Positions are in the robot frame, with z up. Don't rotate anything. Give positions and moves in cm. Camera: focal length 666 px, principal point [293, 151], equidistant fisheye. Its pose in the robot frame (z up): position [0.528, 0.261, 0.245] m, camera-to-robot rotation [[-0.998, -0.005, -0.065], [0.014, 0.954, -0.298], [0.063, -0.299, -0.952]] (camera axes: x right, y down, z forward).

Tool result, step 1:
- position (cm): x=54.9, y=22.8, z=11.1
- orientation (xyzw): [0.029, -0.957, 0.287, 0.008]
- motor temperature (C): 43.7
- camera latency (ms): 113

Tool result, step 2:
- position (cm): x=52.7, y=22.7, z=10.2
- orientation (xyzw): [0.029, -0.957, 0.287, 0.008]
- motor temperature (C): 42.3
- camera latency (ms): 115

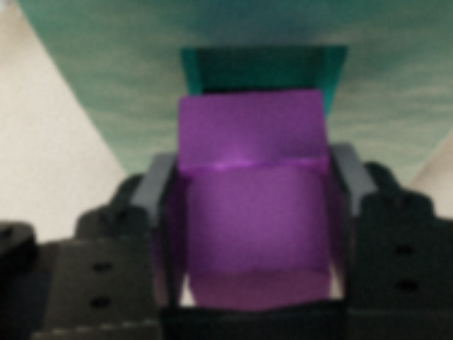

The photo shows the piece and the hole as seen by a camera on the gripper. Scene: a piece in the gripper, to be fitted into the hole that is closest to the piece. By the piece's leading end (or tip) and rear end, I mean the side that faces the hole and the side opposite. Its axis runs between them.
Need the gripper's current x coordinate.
52.7

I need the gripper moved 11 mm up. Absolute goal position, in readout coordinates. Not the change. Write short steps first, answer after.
Now at x=52.7, y=22.7, z=10.2
Move by x=0.0, y=0.0, z=1.1
x: 52.7 + 0.0 = 52.7
y: 22.7 + 0.0 = 22.7
z: 10.2 + 1.1 = 11.3
So: x=52.7, y=22.7, z=11.3

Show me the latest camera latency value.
115 ms

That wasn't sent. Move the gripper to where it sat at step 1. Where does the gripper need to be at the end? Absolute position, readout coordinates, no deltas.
x=54.9, y=22.8, z=11.1
